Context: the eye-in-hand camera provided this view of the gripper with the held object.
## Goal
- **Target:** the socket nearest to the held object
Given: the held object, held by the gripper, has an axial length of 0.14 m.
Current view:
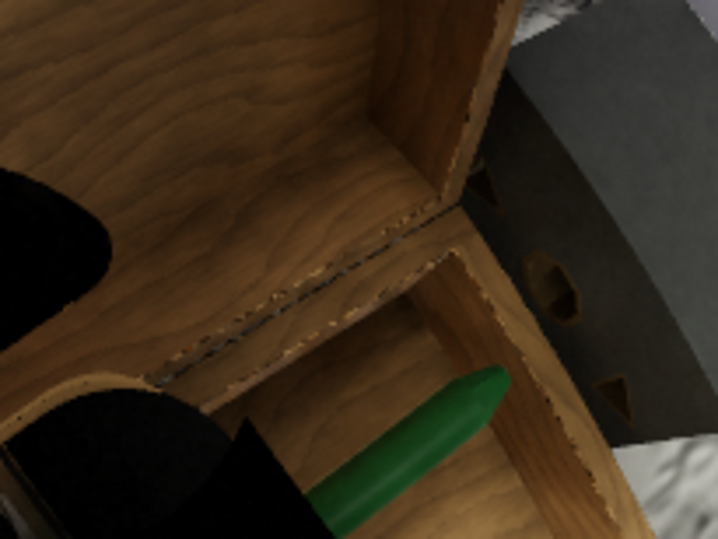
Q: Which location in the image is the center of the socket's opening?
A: (551, 289)
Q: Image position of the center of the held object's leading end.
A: (502, 373)
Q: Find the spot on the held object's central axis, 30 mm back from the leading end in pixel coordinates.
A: (355, 490)
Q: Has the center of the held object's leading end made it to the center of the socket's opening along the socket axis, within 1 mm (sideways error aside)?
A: no
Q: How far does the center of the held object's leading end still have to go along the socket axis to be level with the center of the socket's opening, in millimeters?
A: 15.5 mm
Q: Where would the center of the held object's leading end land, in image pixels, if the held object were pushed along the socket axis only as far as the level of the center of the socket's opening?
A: (569, 324)
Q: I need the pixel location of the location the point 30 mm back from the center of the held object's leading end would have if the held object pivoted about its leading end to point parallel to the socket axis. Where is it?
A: (350, 480)
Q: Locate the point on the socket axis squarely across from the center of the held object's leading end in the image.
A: (483, 337)
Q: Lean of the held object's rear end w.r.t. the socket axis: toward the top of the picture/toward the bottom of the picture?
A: down
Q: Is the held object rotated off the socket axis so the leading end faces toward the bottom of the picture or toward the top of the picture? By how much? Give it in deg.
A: up, 3°
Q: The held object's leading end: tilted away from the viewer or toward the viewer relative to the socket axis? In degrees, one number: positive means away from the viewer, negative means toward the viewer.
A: -1
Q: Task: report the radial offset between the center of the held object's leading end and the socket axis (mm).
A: 6.5 mm
